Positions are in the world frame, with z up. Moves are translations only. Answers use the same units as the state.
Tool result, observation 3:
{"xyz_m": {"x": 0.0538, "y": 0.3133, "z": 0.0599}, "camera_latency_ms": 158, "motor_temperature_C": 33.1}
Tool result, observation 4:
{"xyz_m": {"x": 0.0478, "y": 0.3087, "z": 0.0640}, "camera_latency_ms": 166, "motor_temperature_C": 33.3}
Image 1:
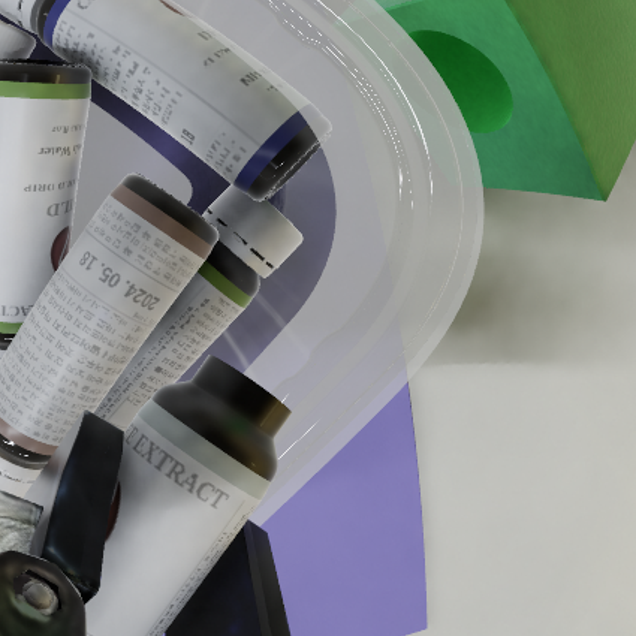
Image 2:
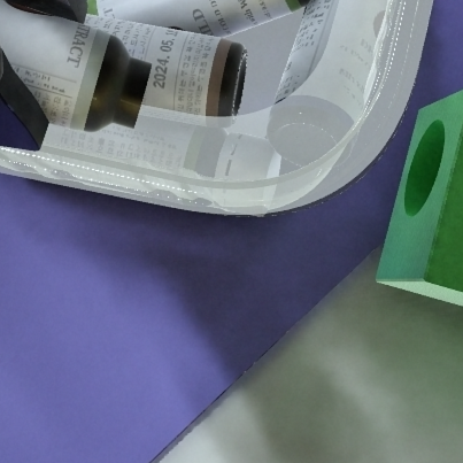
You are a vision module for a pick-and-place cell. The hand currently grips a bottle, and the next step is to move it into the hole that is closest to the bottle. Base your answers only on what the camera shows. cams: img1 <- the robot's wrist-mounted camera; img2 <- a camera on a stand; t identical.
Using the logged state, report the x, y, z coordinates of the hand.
{"x": 0.0478, "y": 0.3087, "z": 0.0640}

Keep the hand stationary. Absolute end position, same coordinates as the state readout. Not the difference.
{"x": 0.0478, "y": 0.3087, "z": 0.0640}

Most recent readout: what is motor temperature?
33.3 C
